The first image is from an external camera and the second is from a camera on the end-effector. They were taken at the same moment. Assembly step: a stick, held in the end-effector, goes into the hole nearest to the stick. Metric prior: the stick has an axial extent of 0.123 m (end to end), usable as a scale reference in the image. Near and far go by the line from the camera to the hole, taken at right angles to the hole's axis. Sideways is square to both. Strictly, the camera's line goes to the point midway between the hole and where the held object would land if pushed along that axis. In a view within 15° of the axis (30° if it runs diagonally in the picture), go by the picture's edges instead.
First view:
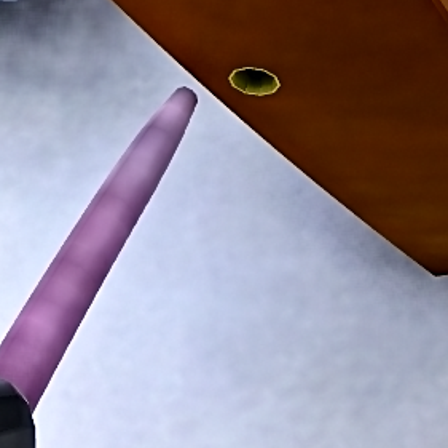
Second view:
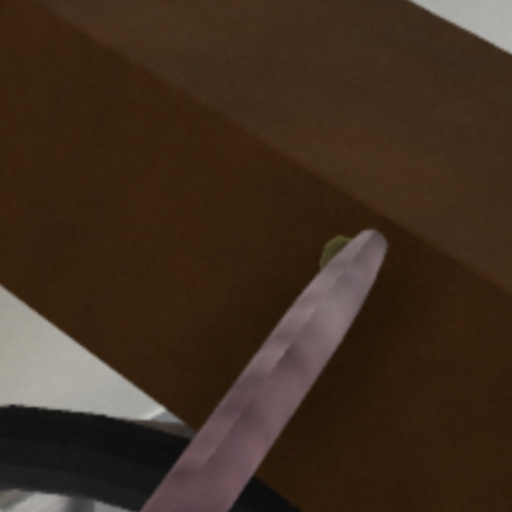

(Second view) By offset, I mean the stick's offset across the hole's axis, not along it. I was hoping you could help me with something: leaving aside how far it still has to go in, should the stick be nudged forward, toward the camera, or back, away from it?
back
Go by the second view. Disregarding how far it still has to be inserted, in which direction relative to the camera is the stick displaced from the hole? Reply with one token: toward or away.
toward
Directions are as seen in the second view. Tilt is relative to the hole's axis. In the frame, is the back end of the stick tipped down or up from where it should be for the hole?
down
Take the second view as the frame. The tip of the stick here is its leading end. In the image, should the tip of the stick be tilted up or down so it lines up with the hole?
down
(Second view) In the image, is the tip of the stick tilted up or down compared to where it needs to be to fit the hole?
up
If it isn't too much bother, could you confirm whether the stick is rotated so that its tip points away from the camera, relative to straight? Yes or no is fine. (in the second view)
Yes
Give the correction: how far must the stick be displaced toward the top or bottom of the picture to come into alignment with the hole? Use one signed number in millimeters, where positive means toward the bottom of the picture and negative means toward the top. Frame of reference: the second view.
+1.4 mm
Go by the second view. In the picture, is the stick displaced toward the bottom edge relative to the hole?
No
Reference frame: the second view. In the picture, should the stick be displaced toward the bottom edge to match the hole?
Yes
